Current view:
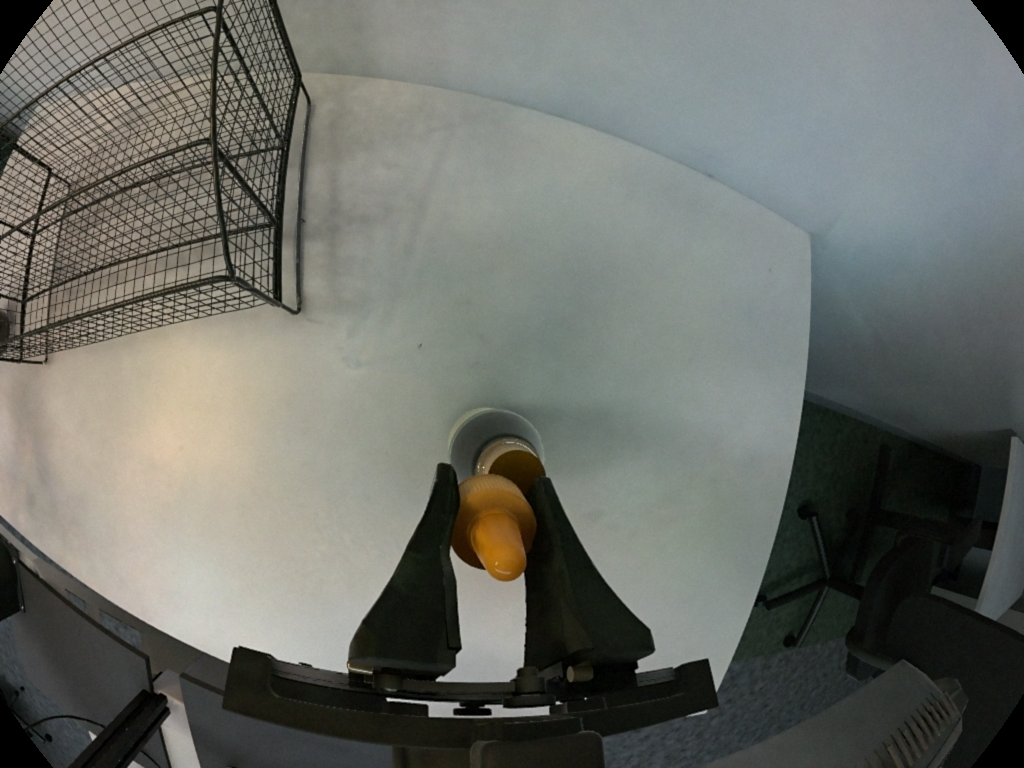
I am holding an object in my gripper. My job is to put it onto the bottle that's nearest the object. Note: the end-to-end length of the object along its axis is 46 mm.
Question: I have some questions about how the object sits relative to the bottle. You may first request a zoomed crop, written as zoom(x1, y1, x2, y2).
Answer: zoom(360, 400, 610, 650)
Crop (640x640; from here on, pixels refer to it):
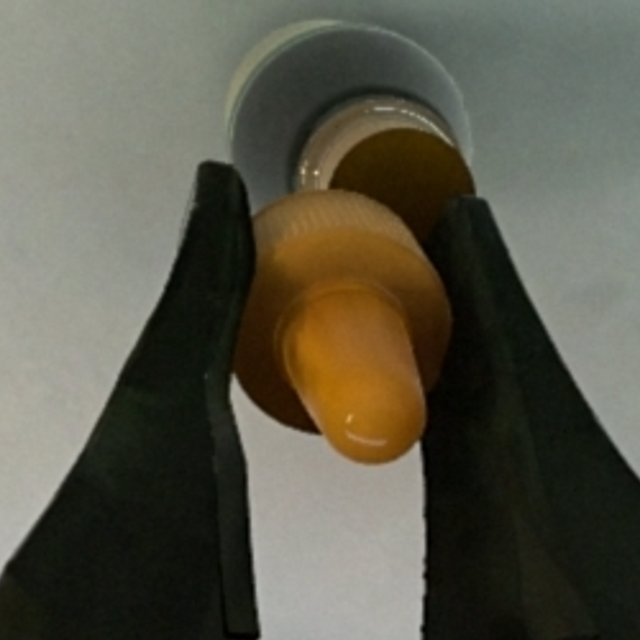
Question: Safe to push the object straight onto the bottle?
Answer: Not yet. Tilt the object's tail end 2° to the left and 5° toward the top of the picture, pivoting on its leading end. Move the object 15 mm to the right and 9 mm toward the top of the picture. Then slide it straight on.
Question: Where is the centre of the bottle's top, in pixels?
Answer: [402, 203]
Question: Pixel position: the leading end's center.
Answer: [321, 288]
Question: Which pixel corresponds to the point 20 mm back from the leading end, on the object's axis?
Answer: [342, 341]
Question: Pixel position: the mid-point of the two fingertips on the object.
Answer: [334, 216]
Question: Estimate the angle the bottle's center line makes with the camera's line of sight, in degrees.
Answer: 15
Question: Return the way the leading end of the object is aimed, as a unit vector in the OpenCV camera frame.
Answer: [-0.20, -0.04, 0.98]
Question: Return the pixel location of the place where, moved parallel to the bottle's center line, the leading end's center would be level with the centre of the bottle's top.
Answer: [310, 257]
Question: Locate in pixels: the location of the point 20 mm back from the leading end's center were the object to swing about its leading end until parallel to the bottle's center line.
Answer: [336, 329]
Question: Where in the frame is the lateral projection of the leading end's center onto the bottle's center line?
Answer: [424, 227]
